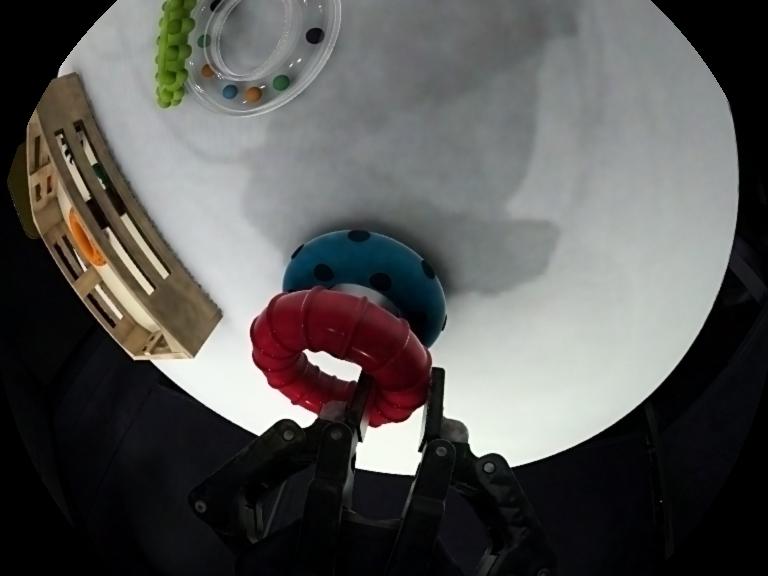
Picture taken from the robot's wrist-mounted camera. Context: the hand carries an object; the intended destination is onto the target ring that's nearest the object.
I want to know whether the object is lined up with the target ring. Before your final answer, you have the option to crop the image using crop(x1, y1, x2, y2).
crop(190, 200, 450, 460)
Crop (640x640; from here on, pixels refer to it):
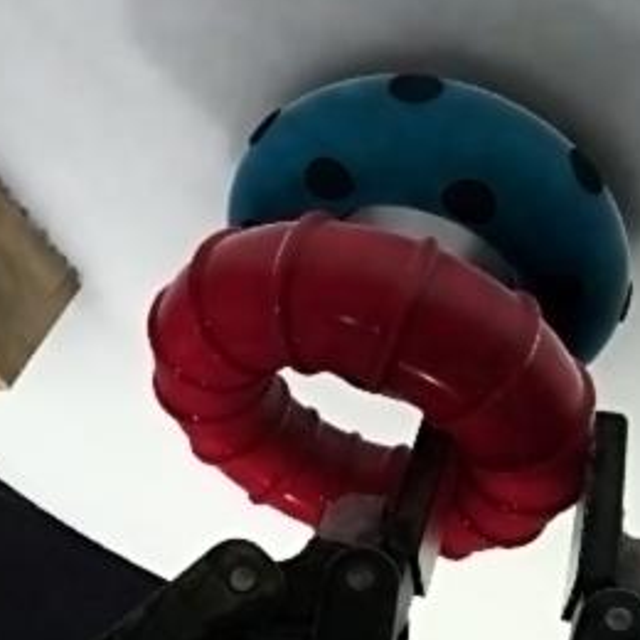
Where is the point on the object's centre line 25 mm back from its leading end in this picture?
(346, 457)
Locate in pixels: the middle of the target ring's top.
(403, 312)
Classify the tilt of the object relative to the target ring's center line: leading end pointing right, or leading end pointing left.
Right
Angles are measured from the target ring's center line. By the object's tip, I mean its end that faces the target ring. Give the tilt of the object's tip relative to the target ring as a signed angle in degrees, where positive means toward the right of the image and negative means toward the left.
+2°
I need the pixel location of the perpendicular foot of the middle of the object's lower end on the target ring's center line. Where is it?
(390, 346)
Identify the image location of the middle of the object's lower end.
(382, 365)
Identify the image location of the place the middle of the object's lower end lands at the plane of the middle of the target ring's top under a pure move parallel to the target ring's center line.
(395, 331)
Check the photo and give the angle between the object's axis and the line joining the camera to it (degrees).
53°
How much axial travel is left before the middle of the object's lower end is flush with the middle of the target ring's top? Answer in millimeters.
9.9 mm
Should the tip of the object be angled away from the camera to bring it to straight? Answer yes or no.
no
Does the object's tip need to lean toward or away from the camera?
It needs to lean toward the camera.
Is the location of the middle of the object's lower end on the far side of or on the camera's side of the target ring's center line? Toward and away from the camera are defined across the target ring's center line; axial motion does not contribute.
Far side
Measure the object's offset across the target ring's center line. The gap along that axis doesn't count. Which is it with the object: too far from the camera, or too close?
Too far from the camera, 7.7 mm.
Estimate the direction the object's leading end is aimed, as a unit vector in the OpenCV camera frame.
[0.20, -0.59, 0.78]
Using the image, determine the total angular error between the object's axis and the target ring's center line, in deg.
4°
